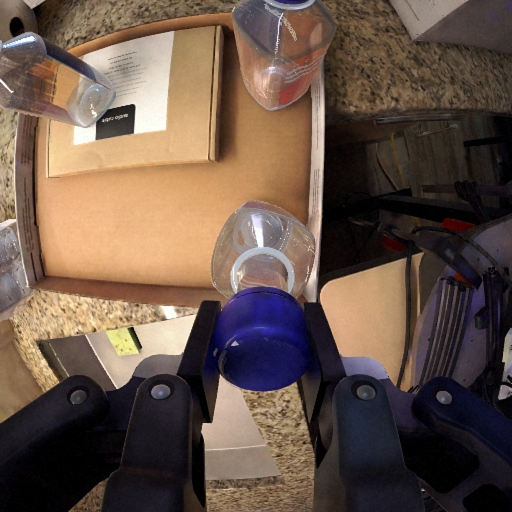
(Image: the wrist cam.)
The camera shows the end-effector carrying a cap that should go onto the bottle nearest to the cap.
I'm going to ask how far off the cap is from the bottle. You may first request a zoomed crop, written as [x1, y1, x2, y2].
[180, 210, 350, 380]
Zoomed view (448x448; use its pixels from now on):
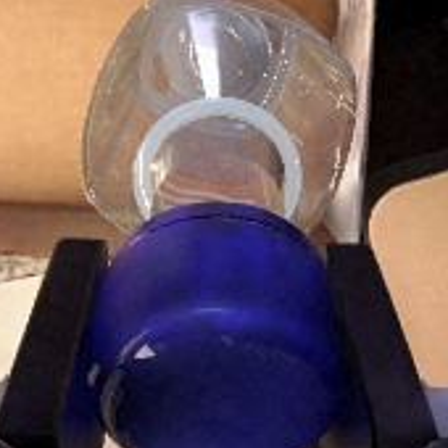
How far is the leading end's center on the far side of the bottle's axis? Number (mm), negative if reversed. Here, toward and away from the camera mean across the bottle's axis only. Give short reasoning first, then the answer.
Leading end at (217, 291), bottle at (218, 217)
Gap along the axis ≈ 26.6 mm
Pushed straight on, it lands at (216, 214)
Its miss has a component of 2.6 px to the near side
Scale that way ≈ 5.4 px/mm
Offset = 2.6 / 5.4 = 0.5 mm
Answer: -0.5
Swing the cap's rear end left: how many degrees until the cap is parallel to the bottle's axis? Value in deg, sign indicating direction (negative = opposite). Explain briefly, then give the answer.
Leading end at (217, 291)
20 mm back along its center line: (215, 402)
If it were straight, that would be at (217, 380)
The difference has a component of 2.9 px left
At about 9.2 px/mm, that's 2.9 / 9.2 = 0.3 mm
Its rear end leans asin(0.3 / 20) = 1° that way, so its leading end points right
Answer: -1
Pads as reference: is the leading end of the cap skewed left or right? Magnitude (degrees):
1° right
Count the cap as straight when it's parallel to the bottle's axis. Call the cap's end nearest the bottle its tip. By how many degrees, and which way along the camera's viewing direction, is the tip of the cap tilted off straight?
9° toward the camera
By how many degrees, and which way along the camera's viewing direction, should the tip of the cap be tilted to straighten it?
9° away from the camera
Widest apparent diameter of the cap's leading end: 219 px
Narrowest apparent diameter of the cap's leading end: 171 px
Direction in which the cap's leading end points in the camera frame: [0.03, -0.41, 0.91]
